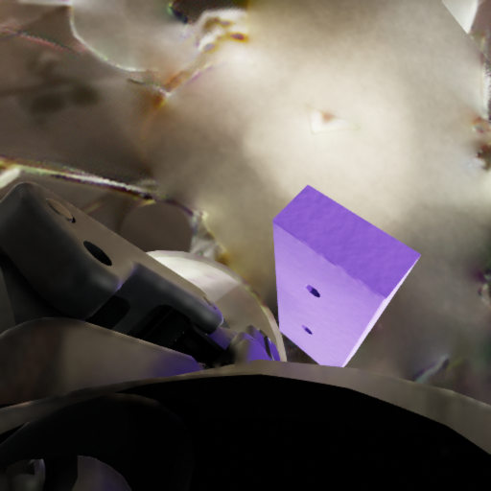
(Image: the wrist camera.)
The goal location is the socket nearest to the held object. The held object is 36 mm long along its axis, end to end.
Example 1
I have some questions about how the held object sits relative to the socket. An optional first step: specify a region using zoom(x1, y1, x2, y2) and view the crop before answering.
zoom(250, 260, 350, 360)
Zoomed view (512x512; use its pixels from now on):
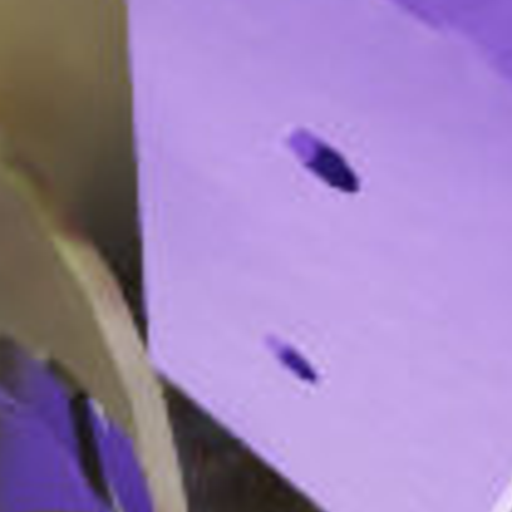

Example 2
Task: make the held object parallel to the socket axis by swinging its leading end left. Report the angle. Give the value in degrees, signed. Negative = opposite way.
1

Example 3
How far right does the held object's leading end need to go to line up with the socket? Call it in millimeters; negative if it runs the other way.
3.7

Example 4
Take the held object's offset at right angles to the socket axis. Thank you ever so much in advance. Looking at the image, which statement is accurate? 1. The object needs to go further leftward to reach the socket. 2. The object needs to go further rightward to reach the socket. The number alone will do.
2

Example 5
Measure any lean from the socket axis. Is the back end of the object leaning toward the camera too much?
No

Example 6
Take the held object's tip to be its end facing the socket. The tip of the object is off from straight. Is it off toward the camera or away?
toward

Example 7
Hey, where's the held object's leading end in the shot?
[69, 373]

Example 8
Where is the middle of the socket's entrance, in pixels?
[321, 160]

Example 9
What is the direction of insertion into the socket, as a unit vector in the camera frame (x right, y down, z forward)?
[0.68, -0.67, 0.30]

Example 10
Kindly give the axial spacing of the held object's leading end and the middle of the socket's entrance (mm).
26.5

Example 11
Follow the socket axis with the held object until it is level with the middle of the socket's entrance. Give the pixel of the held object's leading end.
[282, 135]
